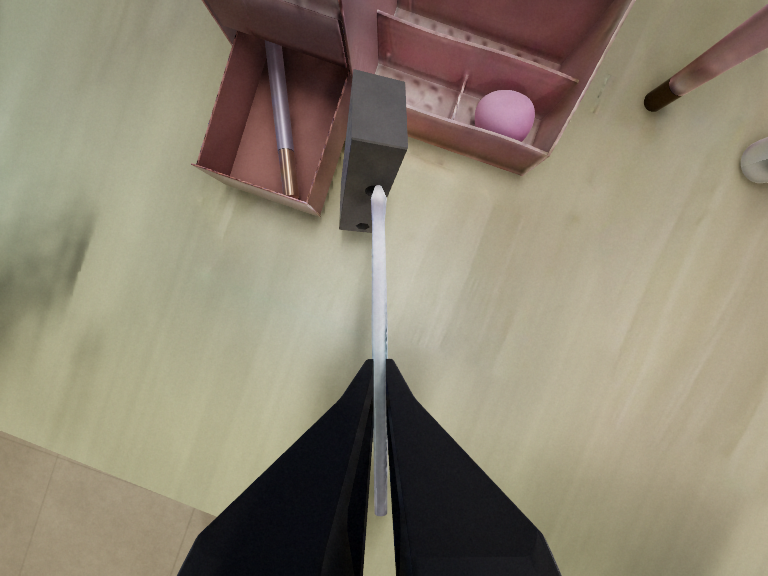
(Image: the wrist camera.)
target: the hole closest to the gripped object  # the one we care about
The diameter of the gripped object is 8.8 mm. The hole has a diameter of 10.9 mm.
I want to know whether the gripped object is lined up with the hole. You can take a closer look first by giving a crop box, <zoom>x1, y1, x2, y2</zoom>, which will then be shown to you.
<zoom>350, 130, 460, 240</zoom>
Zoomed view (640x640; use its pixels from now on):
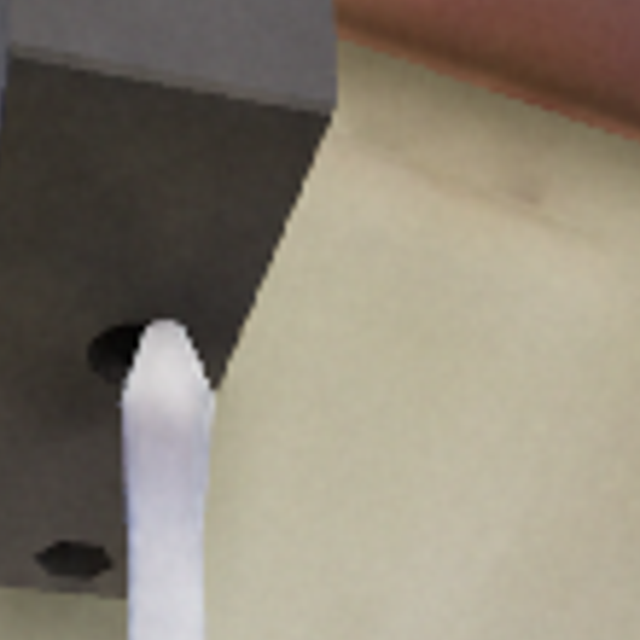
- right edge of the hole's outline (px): (194, 357)
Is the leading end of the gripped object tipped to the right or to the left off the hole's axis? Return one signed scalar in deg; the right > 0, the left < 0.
0
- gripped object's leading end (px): (165, 334)
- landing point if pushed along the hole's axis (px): (165, 313)
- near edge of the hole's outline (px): (139, 322)
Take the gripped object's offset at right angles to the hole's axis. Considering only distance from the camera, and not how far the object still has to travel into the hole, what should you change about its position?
Move it farther from the camera
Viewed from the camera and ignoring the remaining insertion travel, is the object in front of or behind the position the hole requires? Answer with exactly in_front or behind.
in_front
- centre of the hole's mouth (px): (140, 357)
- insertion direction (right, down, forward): [-0.01, -0.97, 0.25]
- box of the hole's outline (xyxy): [86, 323, 194, 389]
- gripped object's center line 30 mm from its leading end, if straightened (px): (166, 619)
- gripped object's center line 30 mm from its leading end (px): (166, 607)
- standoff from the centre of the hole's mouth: 2.4 mm
